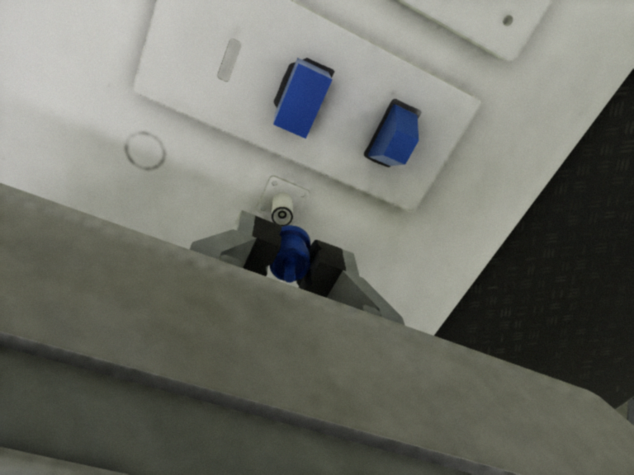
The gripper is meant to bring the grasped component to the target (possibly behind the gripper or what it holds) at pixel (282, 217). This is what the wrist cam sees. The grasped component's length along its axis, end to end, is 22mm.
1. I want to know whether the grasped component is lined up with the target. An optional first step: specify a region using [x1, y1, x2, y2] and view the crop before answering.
[230, 180, 340, 290]
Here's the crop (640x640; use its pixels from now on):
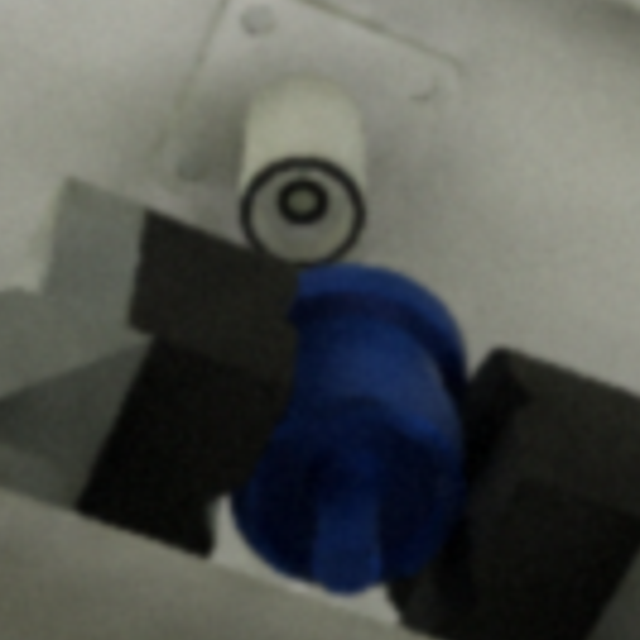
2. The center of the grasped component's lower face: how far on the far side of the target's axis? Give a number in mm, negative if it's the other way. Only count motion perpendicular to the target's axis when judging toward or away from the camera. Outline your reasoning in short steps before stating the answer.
Leading end at (349, 362), target at (302, 216)
Gap along the axis ≈ 16.4 mm
Pushed straight on, it lands at (348, 245)
Its miss has a component of 28.7 px away from the camera
Scale that way ≈ 13.34 px/mm
Offset = 28.7 / 13.34 = 2.2 mm
Answer: 2.2
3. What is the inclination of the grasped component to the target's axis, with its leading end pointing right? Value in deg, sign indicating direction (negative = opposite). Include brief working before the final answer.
Leading end at (349, 362)
20 mm back along its center line: (346, 550)
If it were straight, that would be at (350, 537)
The difference has a component of 3.4 px left
At about 18.26 px/mm, that's 3.4 / 18.26 = 0.2 mm
Its tail end leans asin(0.2 / 20) = 1° that way, so its leading end points right
Answer: 1
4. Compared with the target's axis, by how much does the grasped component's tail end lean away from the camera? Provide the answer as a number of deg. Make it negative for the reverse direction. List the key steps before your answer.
If it were straight, the grasped component would be seen about 29° from end-on
It's seen about 31° from end-on
Its tail end leans 31 - 29 = 2° away from the camera, so its leading end points towards the camera
Answer: 2
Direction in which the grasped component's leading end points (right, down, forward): [-0.04, -0.51, 0.86]
